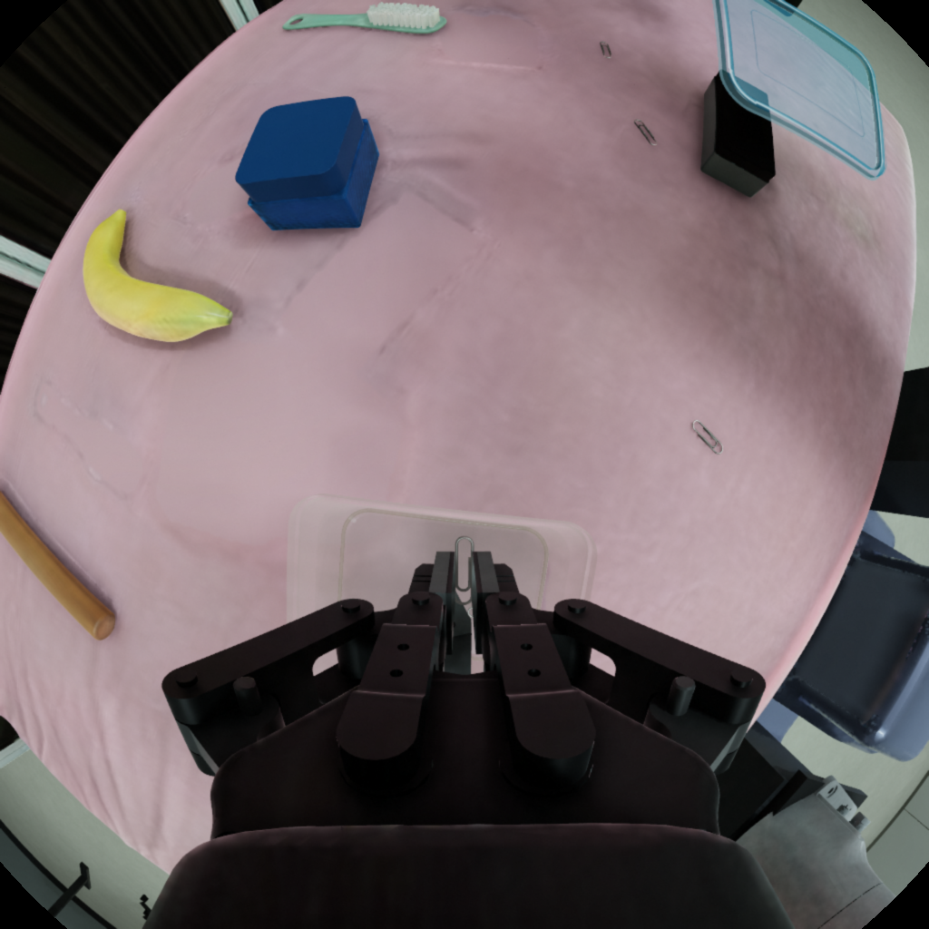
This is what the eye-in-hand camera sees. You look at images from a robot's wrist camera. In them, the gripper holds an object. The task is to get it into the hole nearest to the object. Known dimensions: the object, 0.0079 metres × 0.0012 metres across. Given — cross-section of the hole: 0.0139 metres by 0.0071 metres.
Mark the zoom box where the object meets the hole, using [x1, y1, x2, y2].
[400, 500, 560, 660]
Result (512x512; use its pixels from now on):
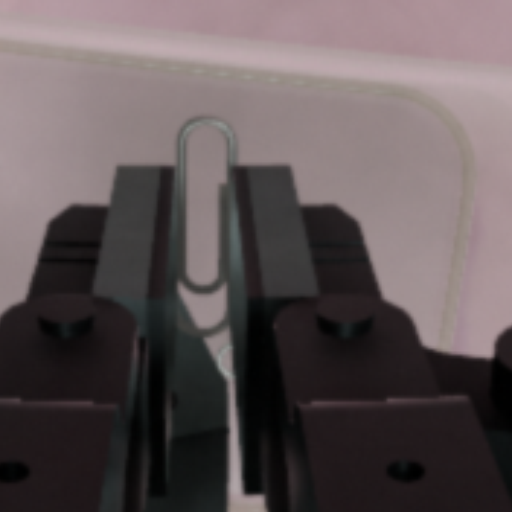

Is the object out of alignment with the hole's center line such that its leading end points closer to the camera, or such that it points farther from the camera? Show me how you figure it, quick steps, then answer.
Leading end at [202, 336]
20 mm back along its center line: [202, 184]
If it were straight, that would be at [203, 178]
The difference has a component of 5.1 px closer to the camera
At about 2.02 px/mm, that's 5.1 / 2.02 = 2.5 mm
Its back end leans asin(2.5 / 20) = 7° that way, so its leading end points farther from the camera
So: farther

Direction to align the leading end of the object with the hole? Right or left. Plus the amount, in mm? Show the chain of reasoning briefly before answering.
Leading end at [202, 336], hole at [120, 399]
Gap along the axis ≈ 8.4 mm
Pushed straight in, it lands at [201, 399]
Its miss has a component of 81.6 px right
Scale that way ≈ 8.19 px/mm
Offset = 81.6 / 8.19 = 10.0 mm
So: 10.0 mm left

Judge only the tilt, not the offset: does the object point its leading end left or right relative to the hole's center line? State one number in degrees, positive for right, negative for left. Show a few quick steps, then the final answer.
Leading end at [202, 336]
20 mm back along its center line: [202, 184]
If it were straight, that would be at [203, 178]
The difference has a component of 1.4 px left
At about 8.56 px/mm, that's 1.4 / 8.56 = 0.2 mm
Its back end leans asin(0.2 / 20) = 1° that way, so its leading end points right
So: 1
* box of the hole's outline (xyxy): [63, 387, 176, 411]
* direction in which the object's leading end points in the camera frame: [0.00, 0.99, 0.15]
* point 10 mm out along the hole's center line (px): [119, 324]
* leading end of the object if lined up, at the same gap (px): [119, 336]
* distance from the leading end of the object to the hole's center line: 10.0 mm
